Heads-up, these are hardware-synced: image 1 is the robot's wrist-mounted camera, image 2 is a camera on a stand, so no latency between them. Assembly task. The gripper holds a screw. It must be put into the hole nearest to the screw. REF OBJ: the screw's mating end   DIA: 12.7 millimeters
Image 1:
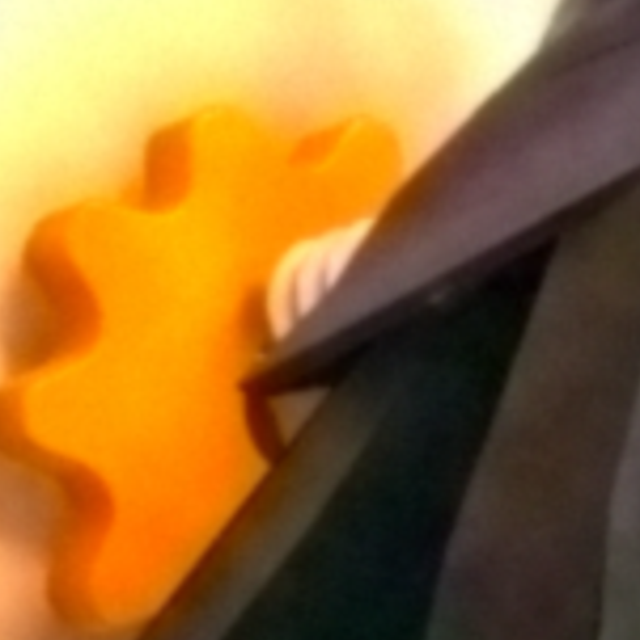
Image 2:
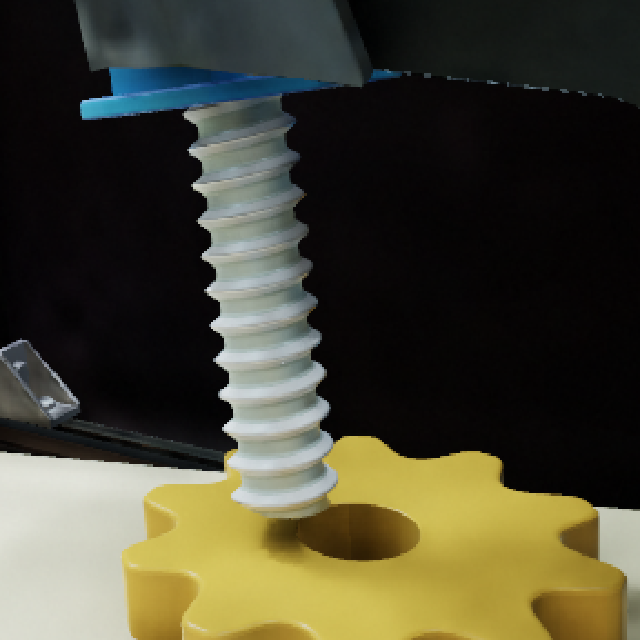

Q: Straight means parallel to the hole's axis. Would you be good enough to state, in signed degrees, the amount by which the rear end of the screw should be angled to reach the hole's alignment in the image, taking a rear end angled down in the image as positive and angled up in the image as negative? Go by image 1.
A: +3°
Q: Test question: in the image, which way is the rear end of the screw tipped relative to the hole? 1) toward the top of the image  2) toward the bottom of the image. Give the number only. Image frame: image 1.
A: 1
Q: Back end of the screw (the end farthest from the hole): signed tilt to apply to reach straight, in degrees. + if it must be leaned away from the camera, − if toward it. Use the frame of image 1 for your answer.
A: -7°
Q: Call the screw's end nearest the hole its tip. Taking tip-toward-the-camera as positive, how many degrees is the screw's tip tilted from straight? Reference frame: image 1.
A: 7 degrees
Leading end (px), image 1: (311,305)
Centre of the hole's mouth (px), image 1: (314,406)
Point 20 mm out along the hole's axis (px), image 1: (443,385)
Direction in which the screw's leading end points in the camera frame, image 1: [-0.75, 0.25, 0.61]
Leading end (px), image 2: (280,505)
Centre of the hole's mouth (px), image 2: (357,530)
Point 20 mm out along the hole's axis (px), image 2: (350,364)
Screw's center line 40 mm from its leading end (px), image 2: (238,157)
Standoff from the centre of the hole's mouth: 4 mm
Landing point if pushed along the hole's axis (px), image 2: (282,535)
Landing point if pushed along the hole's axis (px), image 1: (289,310)
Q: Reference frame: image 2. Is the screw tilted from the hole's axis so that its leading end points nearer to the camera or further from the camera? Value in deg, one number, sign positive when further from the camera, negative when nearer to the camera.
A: -7
